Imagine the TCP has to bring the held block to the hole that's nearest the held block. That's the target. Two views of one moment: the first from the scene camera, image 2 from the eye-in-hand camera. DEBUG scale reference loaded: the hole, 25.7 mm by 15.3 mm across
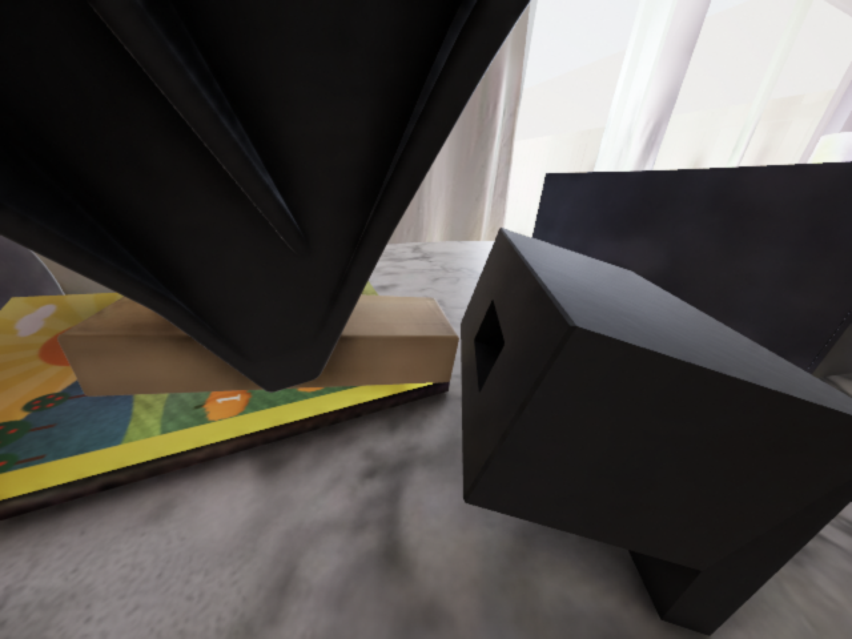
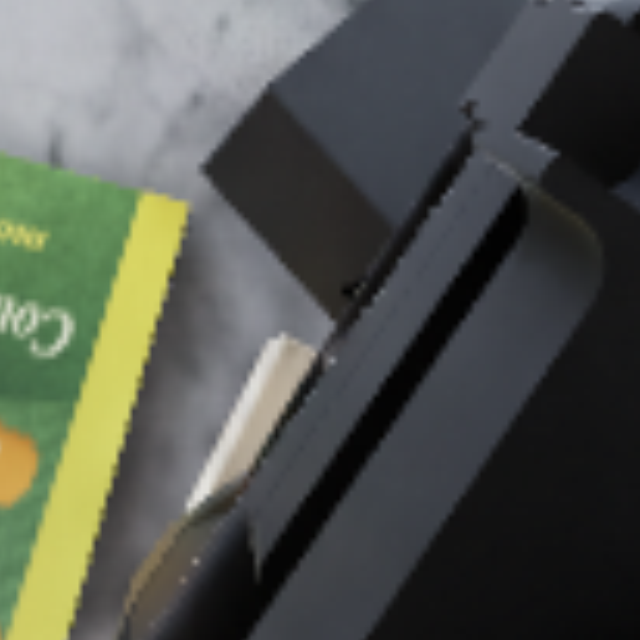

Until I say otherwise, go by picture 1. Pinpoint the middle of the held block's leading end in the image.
(442, 336)
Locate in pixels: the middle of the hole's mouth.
(486, 341)
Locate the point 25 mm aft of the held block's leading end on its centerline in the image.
(352, 336)
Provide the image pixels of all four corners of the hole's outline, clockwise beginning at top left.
(492, 298), (505, 343), (479, 394), (473, 339)
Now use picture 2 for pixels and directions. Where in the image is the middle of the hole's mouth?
(406, 337)
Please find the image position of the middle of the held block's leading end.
(340, 371)
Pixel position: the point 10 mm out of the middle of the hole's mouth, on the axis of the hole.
(370, 380)
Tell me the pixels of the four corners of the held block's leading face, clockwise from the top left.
(270, 338), (286, 333), (415, 406), (389, 406)
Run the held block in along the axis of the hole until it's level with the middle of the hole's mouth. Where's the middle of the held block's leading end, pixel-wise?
(380, 325)
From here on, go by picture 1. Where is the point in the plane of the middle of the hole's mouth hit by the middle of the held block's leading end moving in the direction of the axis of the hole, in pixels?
(479, 347)
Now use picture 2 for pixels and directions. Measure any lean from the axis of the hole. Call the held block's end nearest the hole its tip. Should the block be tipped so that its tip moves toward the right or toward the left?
Its tip should move toward the right.
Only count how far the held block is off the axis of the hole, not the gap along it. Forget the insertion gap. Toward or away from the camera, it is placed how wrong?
Too far away from the camera
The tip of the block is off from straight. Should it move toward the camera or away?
away
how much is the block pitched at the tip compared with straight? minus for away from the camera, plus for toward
+12°
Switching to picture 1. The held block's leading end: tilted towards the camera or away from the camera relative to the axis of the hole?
away
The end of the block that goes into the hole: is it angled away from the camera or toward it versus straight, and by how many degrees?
Away from the camera, 13°
